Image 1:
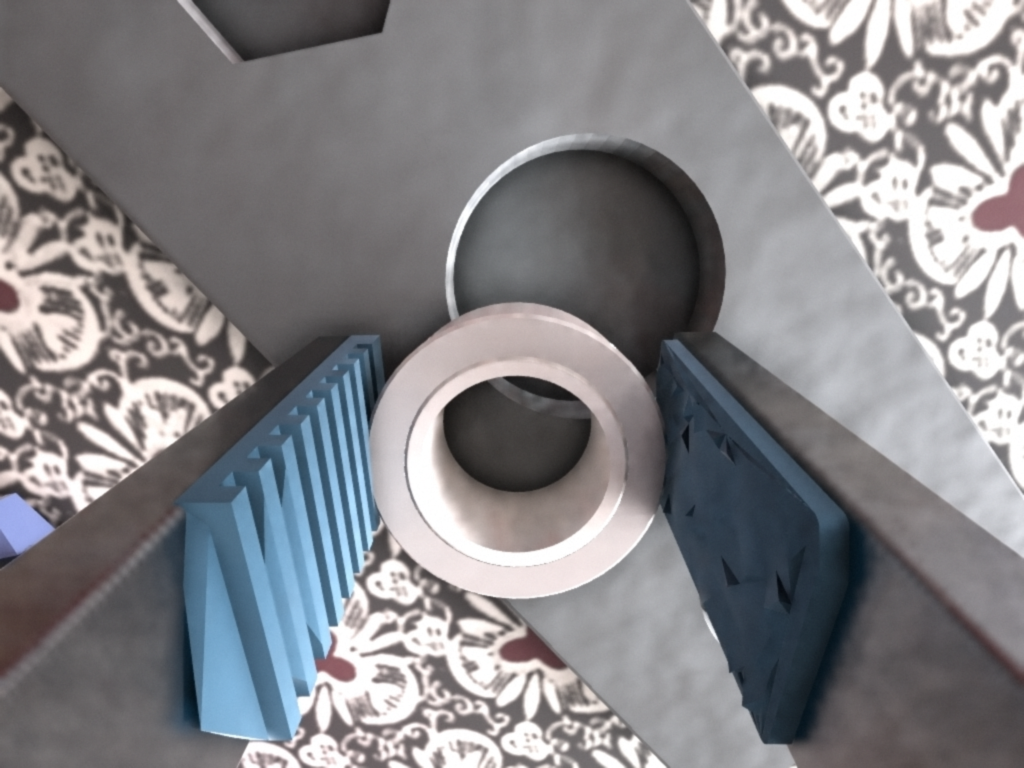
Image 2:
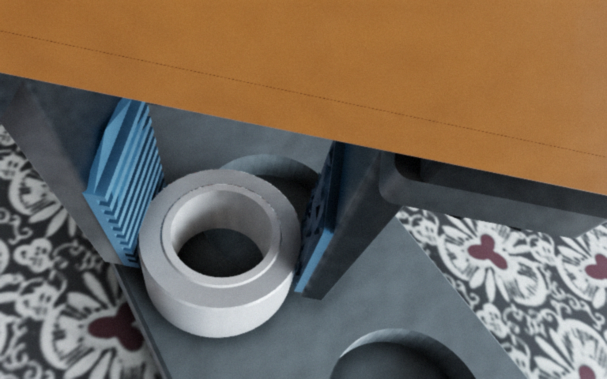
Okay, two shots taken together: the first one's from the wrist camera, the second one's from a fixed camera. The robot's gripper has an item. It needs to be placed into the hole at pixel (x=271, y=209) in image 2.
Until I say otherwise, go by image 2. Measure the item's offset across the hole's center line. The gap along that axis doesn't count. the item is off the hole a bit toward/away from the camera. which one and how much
toward, 22 mm
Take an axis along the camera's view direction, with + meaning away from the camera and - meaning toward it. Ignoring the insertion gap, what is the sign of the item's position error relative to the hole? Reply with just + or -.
-
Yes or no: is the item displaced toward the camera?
Yes
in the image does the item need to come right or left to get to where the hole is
right
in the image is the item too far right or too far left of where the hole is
too far left
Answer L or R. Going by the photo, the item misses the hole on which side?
L
